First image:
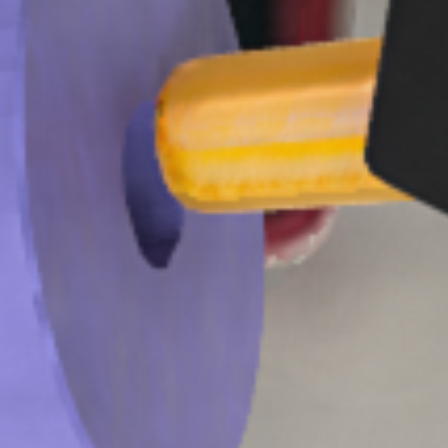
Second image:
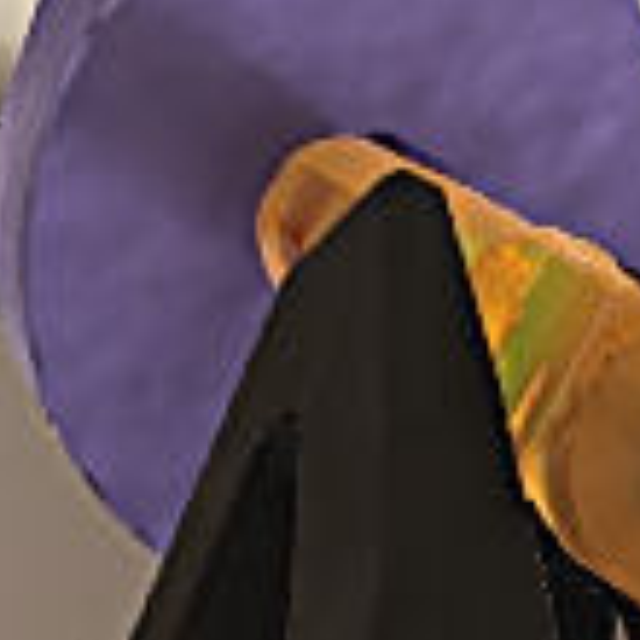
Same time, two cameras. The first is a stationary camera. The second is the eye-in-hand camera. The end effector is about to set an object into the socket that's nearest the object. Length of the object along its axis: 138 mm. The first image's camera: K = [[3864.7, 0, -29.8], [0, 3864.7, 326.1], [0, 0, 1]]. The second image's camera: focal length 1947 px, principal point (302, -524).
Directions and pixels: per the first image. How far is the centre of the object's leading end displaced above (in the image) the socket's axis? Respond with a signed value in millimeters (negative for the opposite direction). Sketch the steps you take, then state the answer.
Leading end at (171, 138), socket at (153, 184)
Gap along the axis ≈ 0.8 mm
Pushed straight in, it lands at (162, 139)
Its miss has a component of 43.8 px toward the top of the picture
Scale that way ≈ 12.37 px/mm
Offset = 43.8 / 12.37 = 3.5 mm
Final answer: +3.5
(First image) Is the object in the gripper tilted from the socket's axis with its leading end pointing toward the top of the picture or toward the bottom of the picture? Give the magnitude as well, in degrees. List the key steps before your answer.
Leading end at (171, 138)
10 mm back along its center line: (288, 127)
If it were straight, that would be at (288, 126)
The difference has a component of 1.2 px toward the bottom of the picture
At about 12.49 px/mm, that's 1.2 / 12.49 = 0.1 mm
Its tail end leans asin(0.1 / 10) = 1° that way, so its leading end points toward the top of the picture
Final answer: up, 1°
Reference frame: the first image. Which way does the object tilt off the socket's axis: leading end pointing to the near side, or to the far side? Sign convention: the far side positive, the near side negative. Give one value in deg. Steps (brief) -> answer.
If it were straight, the object would be seen about 70° from end-on
It's seen about 71° from end-on
Its tail end leans 71 - 70 = 1° to the far side, so its leading end points to the near side
Final answer: -1
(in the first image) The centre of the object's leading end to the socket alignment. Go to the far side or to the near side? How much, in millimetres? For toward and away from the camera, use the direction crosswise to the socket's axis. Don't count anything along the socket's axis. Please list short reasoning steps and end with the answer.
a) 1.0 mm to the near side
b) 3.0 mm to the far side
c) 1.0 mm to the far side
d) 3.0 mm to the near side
The first image: leading end at (171, 138), socket at (153, 184)
The second image: leading end at (328, 217), socket at (380, 225)
Let g be the gap along the axis, d the offset away from the first image's camera, and s the offset downward in the first image
s ≈ -3.5 mm
In the first image it looks 1.8 mm out along the axis: 0.94 g + 0.35 d = 1.8
In the second image it looks -3.6 mm out along the axis: 0.42 g - 0.79 d + 0.44 s = -3.6
Solving: g = 0.8 mm, d = 3.0 mm
Final answer: d
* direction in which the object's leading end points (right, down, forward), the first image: [-0.92, 0.07, 0.38]
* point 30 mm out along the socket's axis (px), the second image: (555, 344)
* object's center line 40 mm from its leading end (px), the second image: (569, 379)
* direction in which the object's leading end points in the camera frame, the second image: [-0.32, 0.13, 0.94]
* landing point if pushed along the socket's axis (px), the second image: (324, 214)
